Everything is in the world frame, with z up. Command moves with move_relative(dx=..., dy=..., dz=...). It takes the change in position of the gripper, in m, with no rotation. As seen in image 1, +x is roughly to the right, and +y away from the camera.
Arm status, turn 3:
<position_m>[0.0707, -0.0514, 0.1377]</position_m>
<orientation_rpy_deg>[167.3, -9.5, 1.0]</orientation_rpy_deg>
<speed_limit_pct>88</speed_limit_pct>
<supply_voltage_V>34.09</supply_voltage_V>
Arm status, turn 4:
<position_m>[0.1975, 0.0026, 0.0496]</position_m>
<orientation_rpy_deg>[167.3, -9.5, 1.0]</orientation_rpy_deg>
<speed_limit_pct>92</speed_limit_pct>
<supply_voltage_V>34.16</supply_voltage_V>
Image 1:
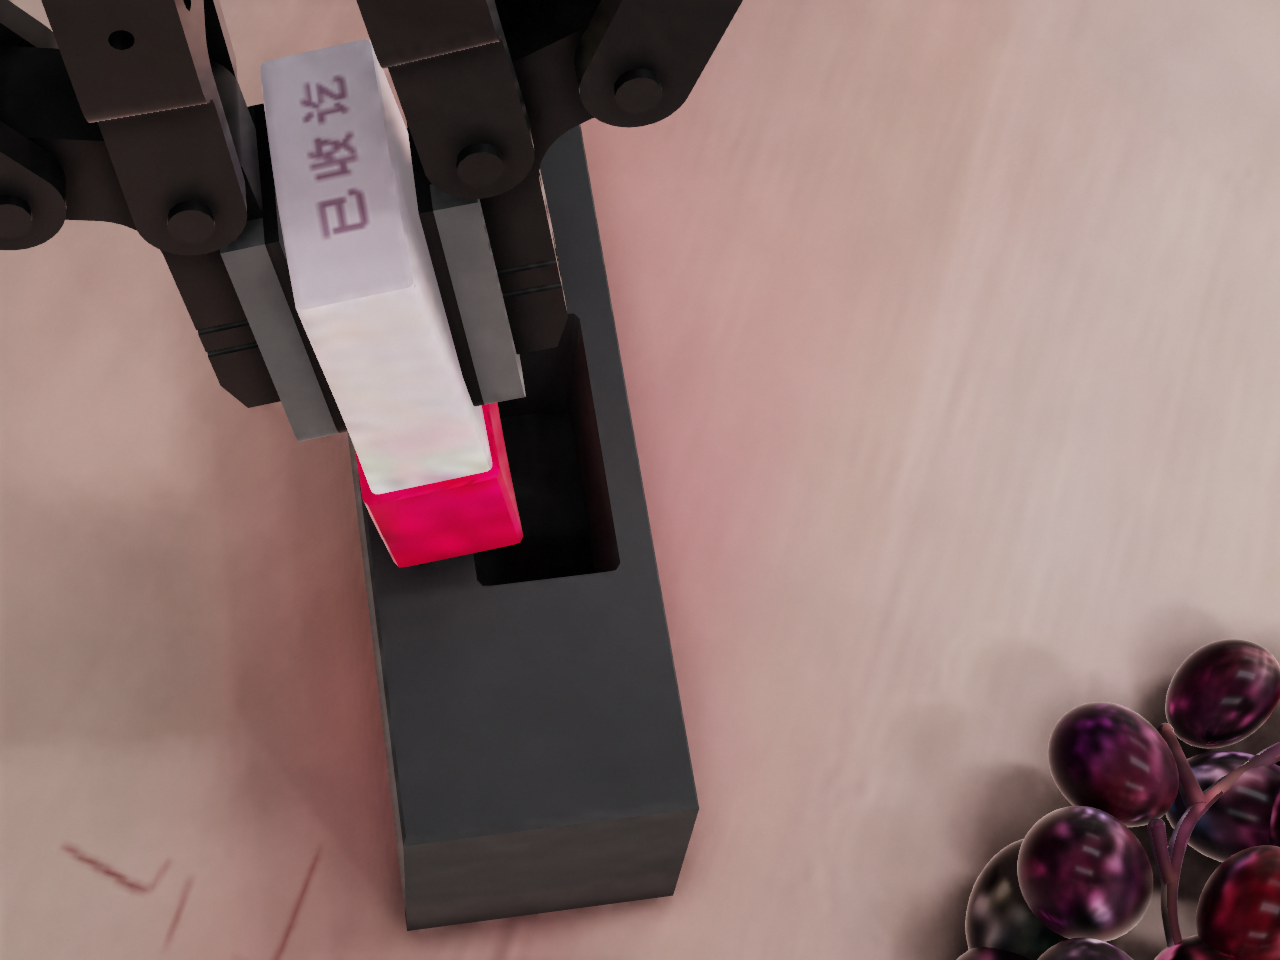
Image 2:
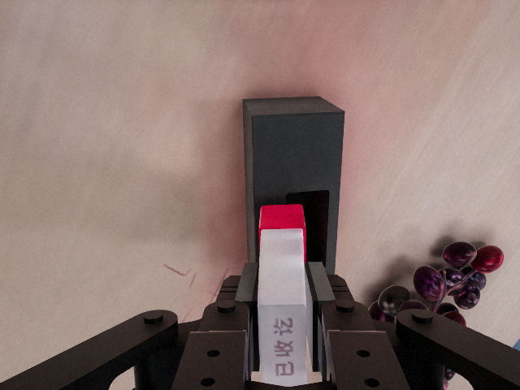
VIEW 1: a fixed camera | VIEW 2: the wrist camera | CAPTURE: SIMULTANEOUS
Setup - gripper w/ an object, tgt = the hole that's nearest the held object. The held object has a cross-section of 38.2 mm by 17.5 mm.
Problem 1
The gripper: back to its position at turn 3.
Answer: move_relative(dx=-0.1268, dy=-0.0540, dz=0.0881)
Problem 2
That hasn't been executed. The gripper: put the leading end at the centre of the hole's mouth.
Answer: move_relative(dx=0.0127, dy=0.0005, dz=-0.0088)
